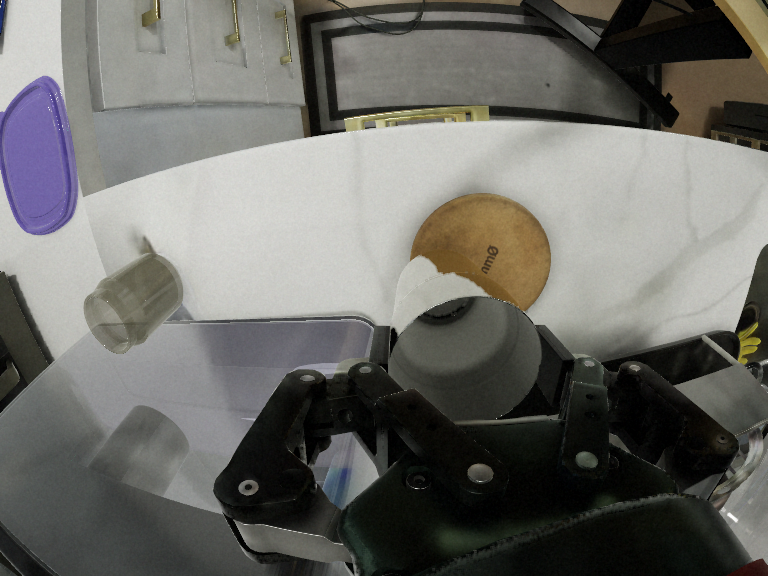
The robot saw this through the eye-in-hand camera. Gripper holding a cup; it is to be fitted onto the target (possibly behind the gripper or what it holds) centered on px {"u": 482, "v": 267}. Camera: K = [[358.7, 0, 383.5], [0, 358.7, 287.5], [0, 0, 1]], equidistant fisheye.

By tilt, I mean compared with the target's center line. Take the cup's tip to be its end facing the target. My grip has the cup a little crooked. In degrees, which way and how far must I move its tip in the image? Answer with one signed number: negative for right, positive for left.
-6.8°

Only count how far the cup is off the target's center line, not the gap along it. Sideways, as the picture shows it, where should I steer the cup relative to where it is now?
Further right

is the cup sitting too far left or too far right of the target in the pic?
too far left

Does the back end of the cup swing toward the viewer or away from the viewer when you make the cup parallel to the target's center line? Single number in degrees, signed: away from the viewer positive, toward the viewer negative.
+3.9

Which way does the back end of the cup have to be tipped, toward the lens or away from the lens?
Away from the lens

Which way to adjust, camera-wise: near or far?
Near.

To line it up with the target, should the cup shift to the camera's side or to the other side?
the camera's side

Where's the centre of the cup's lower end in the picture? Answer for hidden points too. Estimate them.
[438, 287]

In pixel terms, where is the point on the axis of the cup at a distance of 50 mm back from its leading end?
[450, 320]

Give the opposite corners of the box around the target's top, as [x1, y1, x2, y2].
[410, 196, 551, 329]

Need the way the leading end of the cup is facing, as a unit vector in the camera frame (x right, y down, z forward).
[0.01, -0.36, 0.93]

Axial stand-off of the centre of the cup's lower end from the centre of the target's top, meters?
0.010 m

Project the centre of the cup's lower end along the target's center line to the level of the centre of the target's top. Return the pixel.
[438, 280]
